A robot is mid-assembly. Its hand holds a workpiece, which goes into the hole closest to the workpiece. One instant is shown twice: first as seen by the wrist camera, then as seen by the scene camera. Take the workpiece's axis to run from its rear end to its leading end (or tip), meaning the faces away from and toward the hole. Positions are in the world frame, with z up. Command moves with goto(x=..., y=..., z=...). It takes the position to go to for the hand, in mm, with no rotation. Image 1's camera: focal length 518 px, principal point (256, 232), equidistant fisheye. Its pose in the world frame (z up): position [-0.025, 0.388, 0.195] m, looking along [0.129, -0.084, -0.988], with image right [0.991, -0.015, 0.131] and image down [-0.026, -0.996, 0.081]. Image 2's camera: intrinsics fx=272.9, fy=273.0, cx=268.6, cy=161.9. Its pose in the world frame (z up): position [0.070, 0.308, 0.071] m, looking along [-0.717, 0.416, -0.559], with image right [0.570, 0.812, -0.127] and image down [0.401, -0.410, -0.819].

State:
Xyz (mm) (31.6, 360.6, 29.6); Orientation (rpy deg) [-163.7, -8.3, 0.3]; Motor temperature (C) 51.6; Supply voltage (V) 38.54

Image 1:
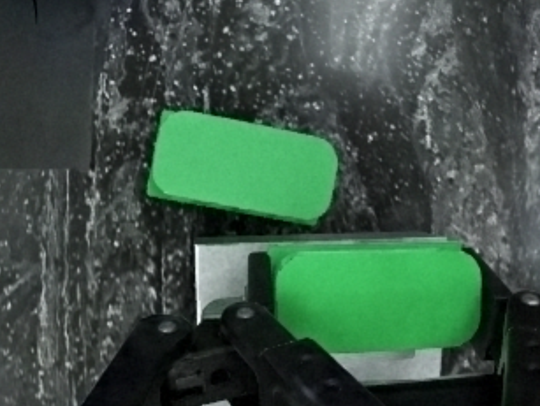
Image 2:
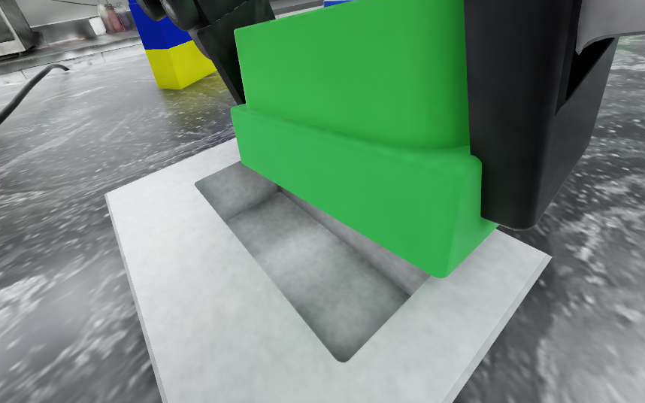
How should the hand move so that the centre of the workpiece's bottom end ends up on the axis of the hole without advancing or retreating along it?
goto(x=25.8, y=346.2, z=29.6)
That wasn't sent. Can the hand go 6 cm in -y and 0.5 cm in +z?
goto(x=31.6, y=300.6, z=34.6)
